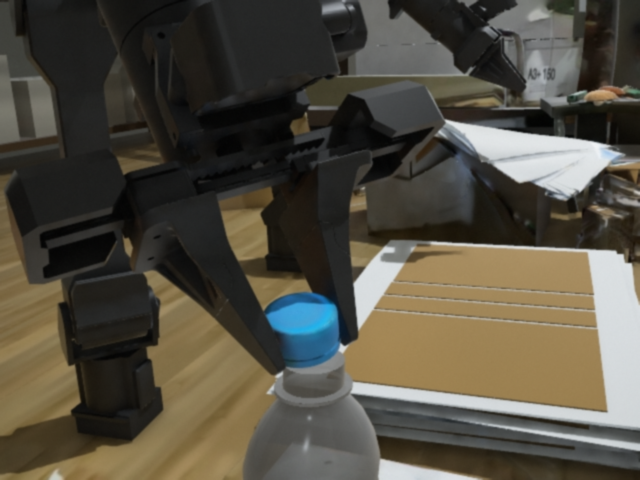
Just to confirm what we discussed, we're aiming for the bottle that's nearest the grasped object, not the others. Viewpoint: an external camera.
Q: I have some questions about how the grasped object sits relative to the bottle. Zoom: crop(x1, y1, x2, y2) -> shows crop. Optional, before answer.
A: crop(210, 260, 370, 420)
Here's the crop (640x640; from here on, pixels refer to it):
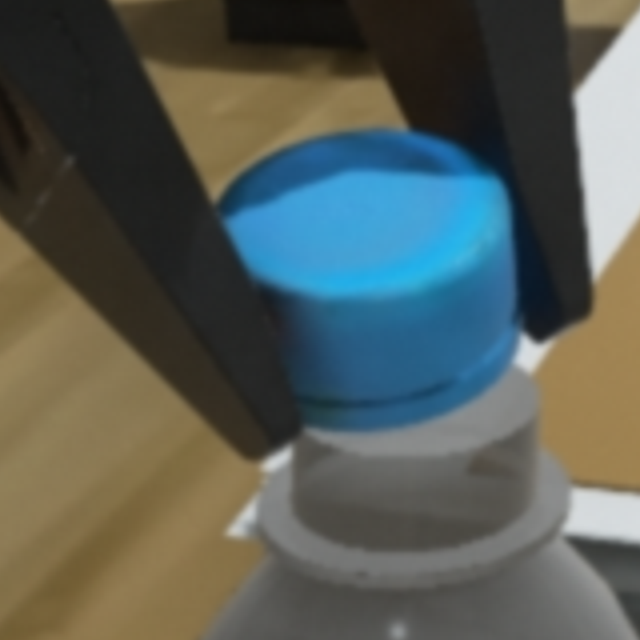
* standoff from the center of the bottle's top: 6.8 mm
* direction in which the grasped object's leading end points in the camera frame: [0.07, 0.88, 0.48]
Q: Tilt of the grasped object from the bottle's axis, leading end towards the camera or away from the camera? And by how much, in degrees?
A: 12 deg away
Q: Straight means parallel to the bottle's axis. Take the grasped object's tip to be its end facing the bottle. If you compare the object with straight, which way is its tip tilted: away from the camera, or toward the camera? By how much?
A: Away from the camera, 12 degrees
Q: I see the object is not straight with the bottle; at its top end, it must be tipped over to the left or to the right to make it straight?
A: It must be tipped to the right.
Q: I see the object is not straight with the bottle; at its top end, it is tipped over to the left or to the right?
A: It is tipped to the left.
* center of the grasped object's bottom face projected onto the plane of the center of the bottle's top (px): [372, 394]
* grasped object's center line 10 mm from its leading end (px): [361, 256]
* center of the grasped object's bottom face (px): [369, 334]
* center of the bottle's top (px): [416, 398]
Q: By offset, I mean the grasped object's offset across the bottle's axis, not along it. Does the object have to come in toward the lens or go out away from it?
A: in
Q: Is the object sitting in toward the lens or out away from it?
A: out
